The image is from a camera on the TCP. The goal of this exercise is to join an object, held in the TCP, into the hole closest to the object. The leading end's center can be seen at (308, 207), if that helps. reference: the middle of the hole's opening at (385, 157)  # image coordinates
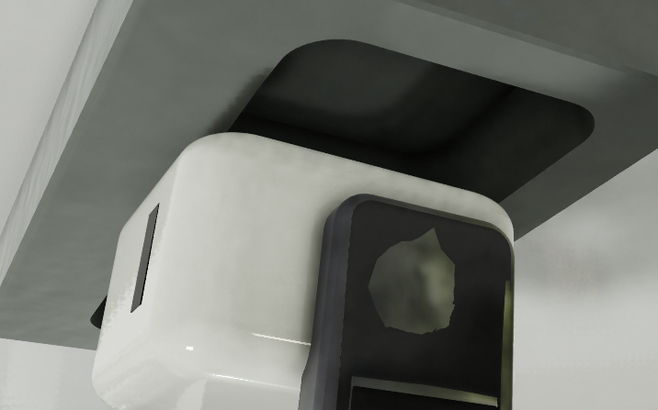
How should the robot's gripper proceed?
Tilt the object's back end 5° right and 5° toward the camera, pivoting on its leading end. Move the object 0.011 m right and 0.001 m toward the camera. Then guide it straight in.
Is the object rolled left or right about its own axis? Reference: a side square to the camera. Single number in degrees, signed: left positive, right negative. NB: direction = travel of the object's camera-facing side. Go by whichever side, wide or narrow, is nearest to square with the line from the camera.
-21
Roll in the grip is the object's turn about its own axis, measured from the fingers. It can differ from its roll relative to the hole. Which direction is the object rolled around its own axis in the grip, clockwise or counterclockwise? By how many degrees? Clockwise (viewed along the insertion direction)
clockwise, 4°
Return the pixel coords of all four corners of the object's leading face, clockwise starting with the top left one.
(211, 111), (520, 194), (374, 273), (127, 219)
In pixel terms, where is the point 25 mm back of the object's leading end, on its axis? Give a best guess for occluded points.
(289, 389)
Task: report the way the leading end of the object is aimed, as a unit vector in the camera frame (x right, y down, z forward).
[0.08, -0.89, 0.45]
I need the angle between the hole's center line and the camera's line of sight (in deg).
60°
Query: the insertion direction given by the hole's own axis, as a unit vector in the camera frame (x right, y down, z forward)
[-0.01, -0.84, 0.54]
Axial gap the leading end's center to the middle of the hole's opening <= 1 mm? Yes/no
no
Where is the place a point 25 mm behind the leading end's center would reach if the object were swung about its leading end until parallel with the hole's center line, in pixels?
(307, 385)
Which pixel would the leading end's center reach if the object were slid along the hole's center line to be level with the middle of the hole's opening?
(308, 161)
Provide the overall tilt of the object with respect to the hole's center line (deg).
7°
